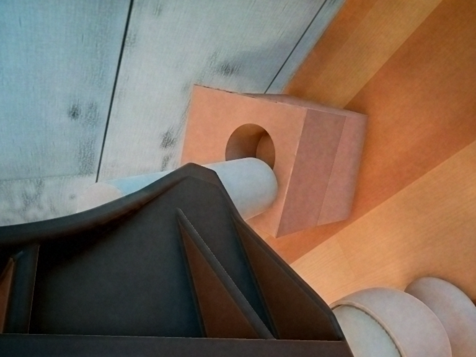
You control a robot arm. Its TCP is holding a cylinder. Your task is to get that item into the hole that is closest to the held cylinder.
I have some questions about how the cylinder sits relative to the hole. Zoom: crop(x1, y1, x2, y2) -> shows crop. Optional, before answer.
crop(150, 80, 340, 270)
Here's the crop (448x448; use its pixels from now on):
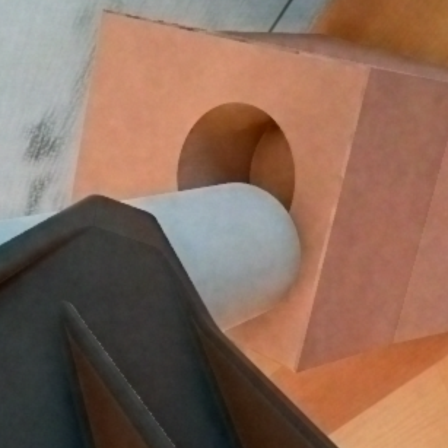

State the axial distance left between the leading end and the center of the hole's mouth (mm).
2.8 mm

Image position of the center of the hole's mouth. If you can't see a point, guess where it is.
[232, 178]

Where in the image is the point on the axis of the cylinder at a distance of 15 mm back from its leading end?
[203, 260]

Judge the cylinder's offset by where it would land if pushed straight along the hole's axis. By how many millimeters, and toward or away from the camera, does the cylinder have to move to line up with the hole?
3.2 mm away from the camera.

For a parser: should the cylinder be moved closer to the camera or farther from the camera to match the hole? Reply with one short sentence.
It should be moved farther from the camera.

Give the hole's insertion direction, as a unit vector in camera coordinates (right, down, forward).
[0.65, -0.05, 0.76]

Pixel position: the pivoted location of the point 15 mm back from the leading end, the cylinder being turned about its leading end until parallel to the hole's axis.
[193, 254]

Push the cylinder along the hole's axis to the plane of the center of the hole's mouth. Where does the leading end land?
[247, 248]

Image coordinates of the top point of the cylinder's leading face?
[233, 182]

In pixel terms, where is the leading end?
[239, 249]

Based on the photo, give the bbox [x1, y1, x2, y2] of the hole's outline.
[177, 102, 295, 253]

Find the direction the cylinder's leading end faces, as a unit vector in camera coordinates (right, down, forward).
[0.51, -0.13, 0.85]

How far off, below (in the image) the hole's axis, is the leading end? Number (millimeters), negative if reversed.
15.4

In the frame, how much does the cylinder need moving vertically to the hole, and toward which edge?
15.4 mm, toward the top edge

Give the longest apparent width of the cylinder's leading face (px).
134 px

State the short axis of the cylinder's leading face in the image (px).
116 px

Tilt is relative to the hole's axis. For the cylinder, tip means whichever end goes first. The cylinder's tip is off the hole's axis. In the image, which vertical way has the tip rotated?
Up

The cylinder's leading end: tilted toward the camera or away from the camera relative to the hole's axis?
Away

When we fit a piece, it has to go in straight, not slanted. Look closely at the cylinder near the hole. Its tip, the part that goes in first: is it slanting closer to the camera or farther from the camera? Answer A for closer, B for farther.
B

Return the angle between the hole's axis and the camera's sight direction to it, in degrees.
39 degrees

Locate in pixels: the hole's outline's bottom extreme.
[236, 254]
